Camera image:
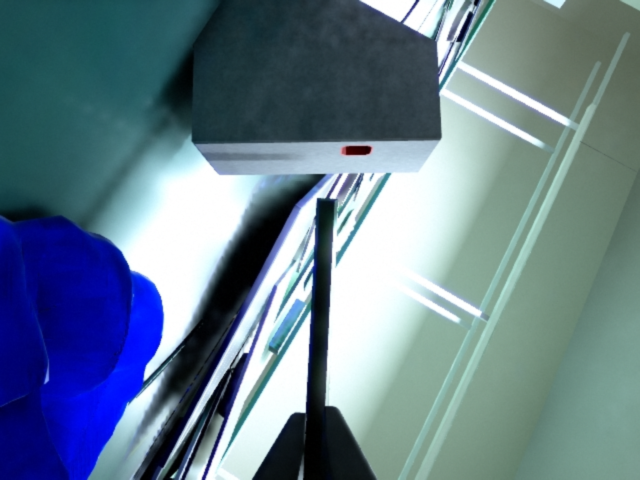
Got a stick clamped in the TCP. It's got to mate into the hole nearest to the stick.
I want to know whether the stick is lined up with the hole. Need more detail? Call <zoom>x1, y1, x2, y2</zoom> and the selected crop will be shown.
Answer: <zoom>230, 100, 470, 340</zoom>
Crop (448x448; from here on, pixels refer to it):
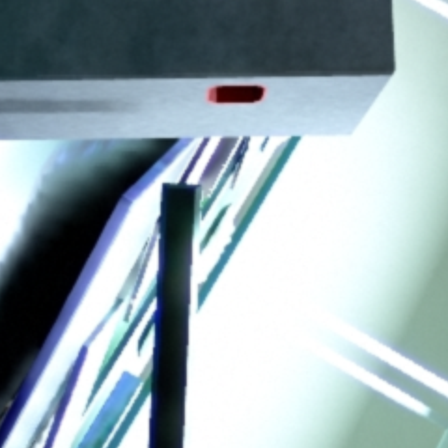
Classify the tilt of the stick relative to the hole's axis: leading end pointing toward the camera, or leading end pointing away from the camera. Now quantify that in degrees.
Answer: 0°
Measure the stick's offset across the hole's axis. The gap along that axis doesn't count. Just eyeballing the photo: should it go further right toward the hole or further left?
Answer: It should go further right.
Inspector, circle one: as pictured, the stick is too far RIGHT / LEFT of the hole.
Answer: Left
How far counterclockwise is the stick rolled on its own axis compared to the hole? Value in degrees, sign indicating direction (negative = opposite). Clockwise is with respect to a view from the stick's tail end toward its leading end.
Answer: +2
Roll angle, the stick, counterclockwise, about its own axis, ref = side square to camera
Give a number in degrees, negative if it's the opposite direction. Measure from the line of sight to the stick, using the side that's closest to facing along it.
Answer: +2
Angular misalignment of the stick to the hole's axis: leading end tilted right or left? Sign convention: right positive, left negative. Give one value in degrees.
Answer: +4
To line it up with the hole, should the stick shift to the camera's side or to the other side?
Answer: the camera's side
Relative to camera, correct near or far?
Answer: Near
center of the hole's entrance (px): [236, 94]
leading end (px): [182, 186]
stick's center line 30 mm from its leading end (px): [171, 418]
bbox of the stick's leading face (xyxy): [161, 181, 202, 191]
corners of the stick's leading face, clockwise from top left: [161, 181], [202, 182], [202, 191], [163, 190]
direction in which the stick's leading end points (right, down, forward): [0.05, -0.99, 0.14]
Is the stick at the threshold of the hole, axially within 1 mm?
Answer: no
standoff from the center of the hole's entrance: 11.1 mm
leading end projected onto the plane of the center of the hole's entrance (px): [181, 105]
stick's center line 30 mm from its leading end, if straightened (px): [185, 418]
